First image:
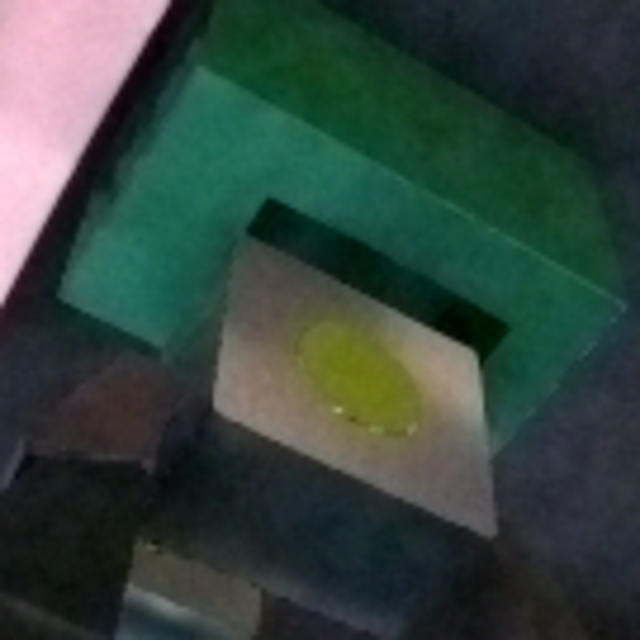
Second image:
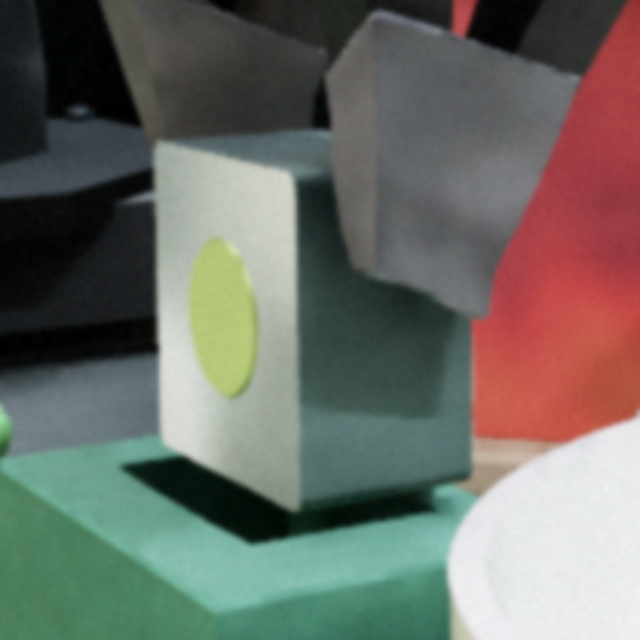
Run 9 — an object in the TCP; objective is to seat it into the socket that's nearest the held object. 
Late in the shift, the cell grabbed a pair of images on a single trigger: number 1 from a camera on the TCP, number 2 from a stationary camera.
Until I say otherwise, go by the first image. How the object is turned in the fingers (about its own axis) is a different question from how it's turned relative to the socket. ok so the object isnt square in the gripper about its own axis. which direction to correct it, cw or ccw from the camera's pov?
cw
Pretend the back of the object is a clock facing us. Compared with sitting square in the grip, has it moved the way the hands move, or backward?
It has moved backward, 1.9°.
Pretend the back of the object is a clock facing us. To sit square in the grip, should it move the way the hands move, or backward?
It should move the way the hands move, 1.9°.
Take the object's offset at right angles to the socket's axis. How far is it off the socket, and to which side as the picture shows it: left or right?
4.0 mm to the left
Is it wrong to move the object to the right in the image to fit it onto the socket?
No
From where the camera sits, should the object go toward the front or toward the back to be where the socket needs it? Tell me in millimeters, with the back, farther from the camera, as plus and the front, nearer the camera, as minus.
-2.6 mm
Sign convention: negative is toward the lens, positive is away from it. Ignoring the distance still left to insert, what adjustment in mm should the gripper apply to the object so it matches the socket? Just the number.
-2.6
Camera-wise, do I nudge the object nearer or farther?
nearer
